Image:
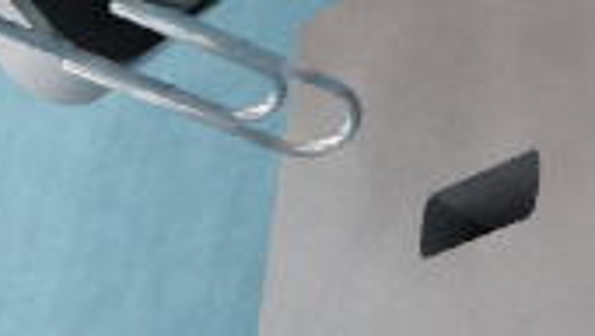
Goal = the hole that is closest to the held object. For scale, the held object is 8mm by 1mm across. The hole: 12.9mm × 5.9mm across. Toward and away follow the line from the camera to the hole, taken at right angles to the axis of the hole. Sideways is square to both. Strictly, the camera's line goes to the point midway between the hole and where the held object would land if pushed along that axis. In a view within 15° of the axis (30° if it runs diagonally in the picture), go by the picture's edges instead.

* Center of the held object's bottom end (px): (352, 136)
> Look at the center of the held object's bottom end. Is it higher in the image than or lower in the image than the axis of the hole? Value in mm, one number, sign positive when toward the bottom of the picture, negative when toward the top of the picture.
0.5
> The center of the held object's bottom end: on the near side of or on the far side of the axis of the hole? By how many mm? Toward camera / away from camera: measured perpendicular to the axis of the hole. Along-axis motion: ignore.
Far side, 0.2 mm
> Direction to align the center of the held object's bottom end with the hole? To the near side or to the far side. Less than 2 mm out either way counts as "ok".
ok
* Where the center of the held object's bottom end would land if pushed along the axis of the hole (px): (473, 210)
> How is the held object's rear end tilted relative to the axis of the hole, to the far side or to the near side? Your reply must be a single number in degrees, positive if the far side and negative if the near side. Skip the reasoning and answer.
0
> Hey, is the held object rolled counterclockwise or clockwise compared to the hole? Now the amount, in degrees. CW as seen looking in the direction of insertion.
Counterclockwise, 15 degrees
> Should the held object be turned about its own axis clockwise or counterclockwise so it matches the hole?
Clockwise
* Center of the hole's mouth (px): (478, 205)
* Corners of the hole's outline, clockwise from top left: (424, 196), (542, 144), (536, 214), (417, 262)
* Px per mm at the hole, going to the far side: 7.7
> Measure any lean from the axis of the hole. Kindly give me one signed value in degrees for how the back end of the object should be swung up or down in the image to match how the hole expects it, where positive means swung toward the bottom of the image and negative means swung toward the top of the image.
-8°
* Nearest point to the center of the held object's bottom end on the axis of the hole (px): (356, 130)
